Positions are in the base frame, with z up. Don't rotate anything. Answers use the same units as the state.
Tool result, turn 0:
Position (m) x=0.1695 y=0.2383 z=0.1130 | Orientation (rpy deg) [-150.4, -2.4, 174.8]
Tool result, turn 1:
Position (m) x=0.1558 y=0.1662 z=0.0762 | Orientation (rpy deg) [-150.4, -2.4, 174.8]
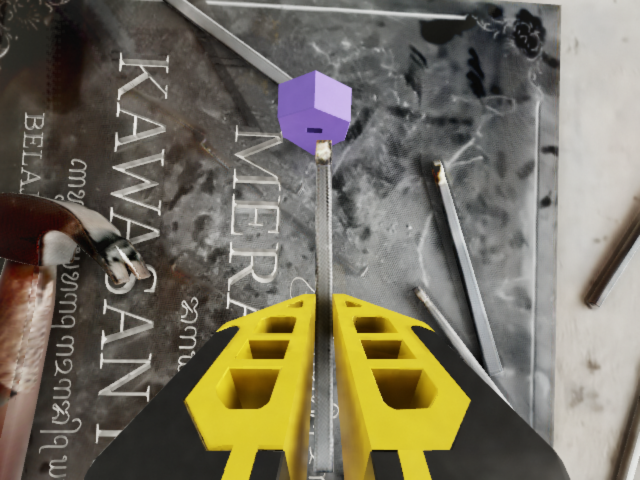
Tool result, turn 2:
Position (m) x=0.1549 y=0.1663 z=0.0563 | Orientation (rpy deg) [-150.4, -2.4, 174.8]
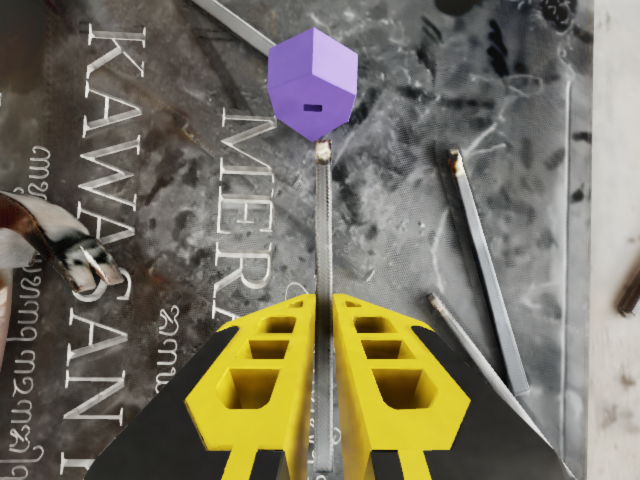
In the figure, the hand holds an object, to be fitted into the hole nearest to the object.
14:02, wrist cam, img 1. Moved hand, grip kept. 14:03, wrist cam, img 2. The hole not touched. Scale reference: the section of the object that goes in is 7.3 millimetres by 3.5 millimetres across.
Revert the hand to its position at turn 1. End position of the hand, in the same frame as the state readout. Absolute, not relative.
x=0.1558 y=0.1662 z=0.0762
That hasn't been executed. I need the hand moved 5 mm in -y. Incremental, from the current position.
x=0.0000 y=-0.0050 z=0.0000
